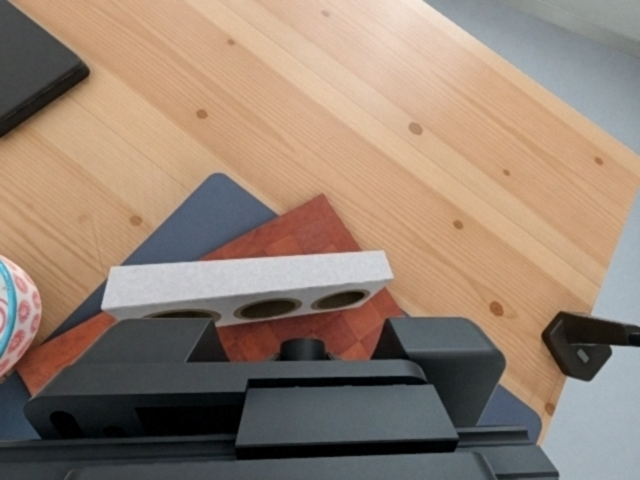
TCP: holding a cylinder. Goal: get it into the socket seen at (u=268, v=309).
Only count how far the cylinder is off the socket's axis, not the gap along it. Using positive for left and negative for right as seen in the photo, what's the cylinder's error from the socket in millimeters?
-18.4 mm

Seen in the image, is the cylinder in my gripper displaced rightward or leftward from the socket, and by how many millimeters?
Rightward, 18.4 mm

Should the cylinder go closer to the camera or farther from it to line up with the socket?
Closer

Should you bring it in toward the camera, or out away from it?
In toward the camera

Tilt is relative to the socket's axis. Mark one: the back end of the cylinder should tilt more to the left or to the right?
right

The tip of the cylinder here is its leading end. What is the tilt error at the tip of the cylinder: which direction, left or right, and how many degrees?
Right, 10°

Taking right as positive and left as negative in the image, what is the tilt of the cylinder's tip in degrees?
10°

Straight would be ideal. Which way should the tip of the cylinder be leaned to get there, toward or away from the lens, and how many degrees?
Toward the lens, 8°
